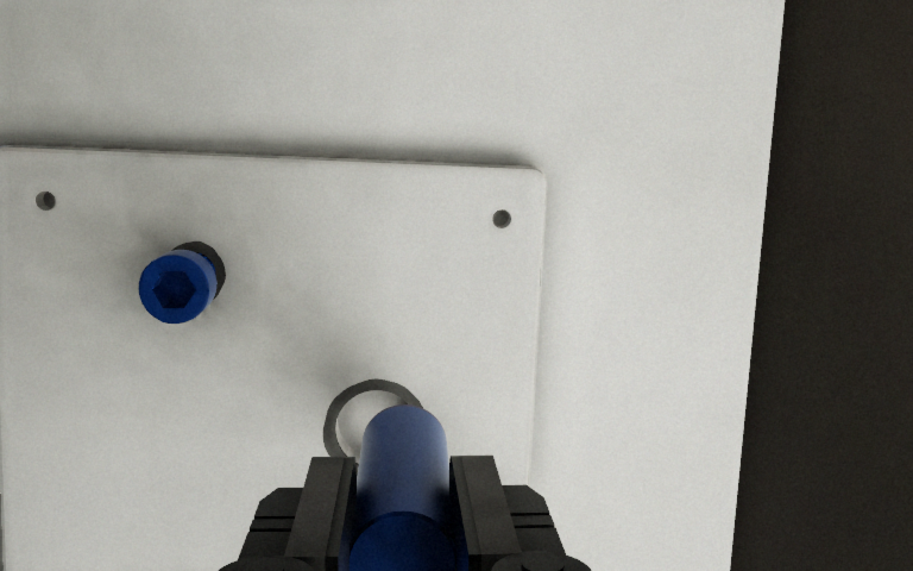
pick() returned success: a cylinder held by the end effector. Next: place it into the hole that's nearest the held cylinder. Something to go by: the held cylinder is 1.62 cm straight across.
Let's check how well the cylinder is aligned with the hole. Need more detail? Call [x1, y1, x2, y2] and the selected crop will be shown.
[230, 261, 540, 571]
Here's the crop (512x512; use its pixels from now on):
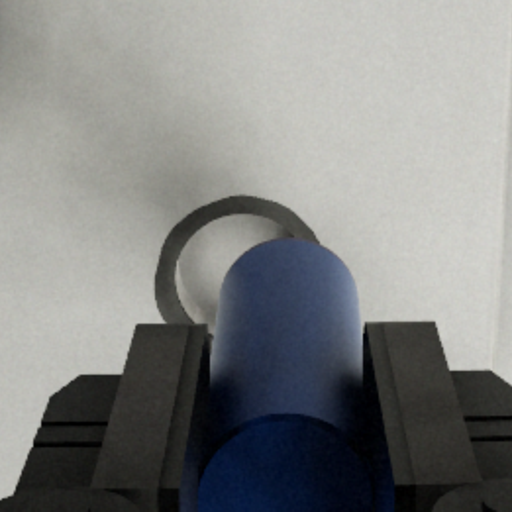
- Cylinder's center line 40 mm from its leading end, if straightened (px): x=289, y=444
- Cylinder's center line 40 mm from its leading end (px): x=285, y=456
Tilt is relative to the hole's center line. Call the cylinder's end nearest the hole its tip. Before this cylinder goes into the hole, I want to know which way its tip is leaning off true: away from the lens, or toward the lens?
Toward the lens
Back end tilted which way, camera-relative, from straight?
Away from the camera.
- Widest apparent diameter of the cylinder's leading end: 140 px
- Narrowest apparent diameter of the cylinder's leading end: 132 px
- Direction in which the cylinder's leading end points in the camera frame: [-0.04, -0.20, 0.98]
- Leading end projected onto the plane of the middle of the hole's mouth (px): x=288, y=260
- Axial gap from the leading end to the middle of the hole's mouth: 16.2 mm
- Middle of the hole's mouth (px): x=243, y=279
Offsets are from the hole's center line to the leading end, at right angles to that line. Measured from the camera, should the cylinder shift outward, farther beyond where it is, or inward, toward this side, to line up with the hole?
Outward
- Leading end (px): x=288, y=302
